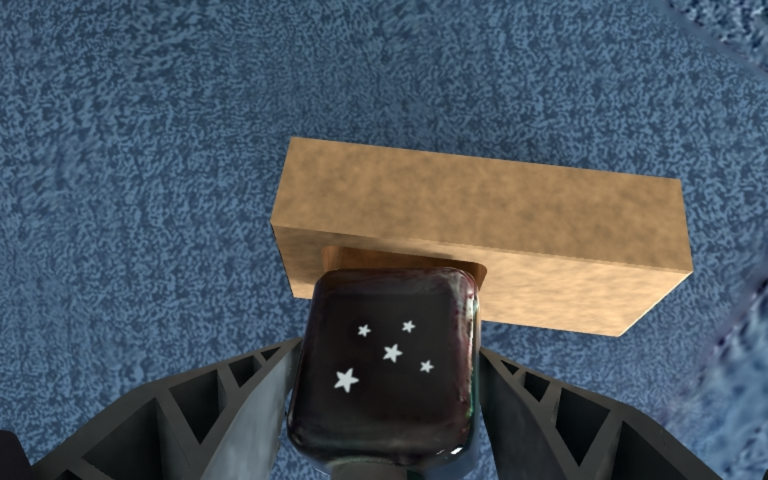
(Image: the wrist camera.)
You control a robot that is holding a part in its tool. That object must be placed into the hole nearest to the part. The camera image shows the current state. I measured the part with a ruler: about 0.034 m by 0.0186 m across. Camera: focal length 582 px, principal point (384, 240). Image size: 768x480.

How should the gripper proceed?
Tilt the part's tail end 7° away from the camera, pivoting on its leading end. Twist it 13° clockwise, as seen from its tail end. Then slide it straight in.
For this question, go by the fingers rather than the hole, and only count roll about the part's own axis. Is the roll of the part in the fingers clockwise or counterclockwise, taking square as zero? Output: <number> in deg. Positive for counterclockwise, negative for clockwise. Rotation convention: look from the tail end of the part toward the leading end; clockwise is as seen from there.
12
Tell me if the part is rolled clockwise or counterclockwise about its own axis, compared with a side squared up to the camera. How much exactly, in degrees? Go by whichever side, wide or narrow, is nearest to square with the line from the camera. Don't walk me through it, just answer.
Counterclockwise, 13°
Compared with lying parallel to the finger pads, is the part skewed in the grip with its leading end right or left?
Right
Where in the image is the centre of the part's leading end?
(400, 290)
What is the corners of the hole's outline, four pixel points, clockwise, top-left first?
(319, 243), (490, 264), (475, 301), (326, 283)
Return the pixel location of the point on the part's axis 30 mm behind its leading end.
(384, 428)
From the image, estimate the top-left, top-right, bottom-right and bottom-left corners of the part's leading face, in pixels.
(316, 267), (474, 265), (479, 311), (338, 310)
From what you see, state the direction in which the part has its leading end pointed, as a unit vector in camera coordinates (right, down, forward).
[0.11, -0.81, 0.58]
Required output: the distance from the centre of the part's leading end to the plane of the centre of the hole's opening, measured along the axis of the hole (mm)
4 mm
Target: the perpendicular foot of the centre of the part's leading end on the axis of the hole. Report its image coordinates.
(400, 290)
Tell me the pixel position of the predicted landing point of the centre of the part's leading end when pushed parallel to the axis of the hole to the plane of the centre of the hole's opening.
(402, 274)
